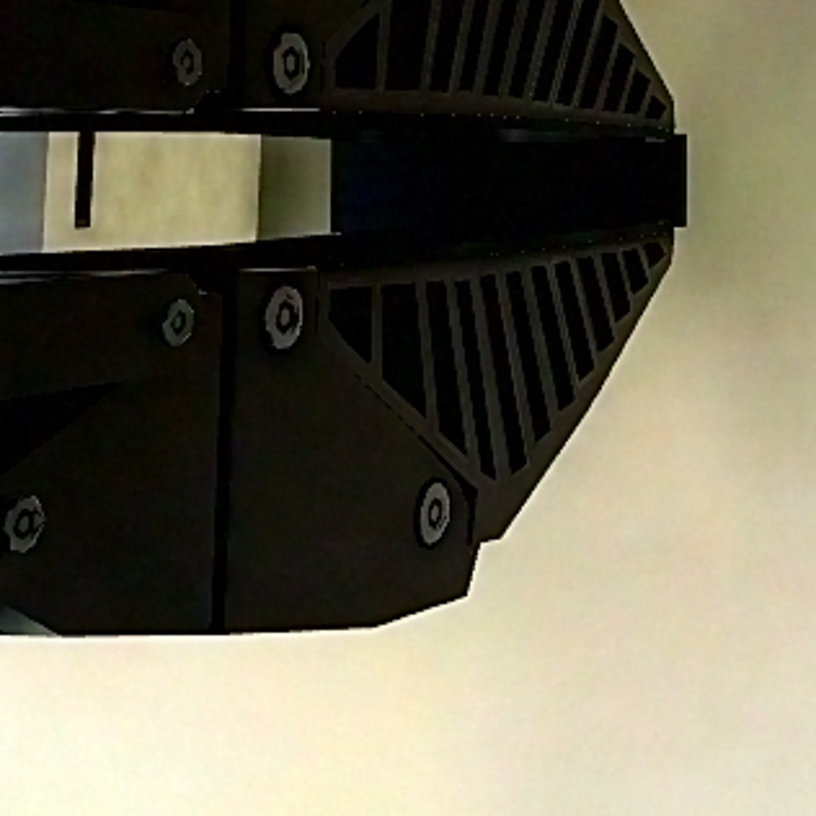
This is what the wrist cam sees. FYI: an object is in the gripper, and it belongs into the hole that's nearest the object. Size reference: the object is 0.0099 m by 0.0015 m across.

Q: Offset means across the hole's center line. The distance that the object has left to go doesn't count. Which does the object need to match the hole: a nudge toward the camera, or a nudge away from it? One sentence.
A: It needs a nudge away from the camera.
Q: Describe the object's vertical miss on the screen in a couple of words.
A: Too far down
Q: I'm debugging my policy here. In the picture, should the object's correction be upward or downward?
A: Upward
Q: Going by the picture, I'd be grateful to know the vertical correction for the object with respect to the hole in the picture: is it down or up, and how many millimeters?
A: Up, 2 mm
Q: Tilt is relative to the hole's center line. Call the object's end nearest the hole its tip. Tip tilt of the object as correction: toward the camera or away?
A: As correction, the tip should be tilted 3° toward the camera.
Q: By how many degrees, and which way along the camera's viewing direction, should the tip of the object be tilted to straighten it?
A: 3° toward the camera
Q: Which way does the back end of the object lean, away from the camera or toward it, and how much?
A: Toward the camera, 3 degrees.
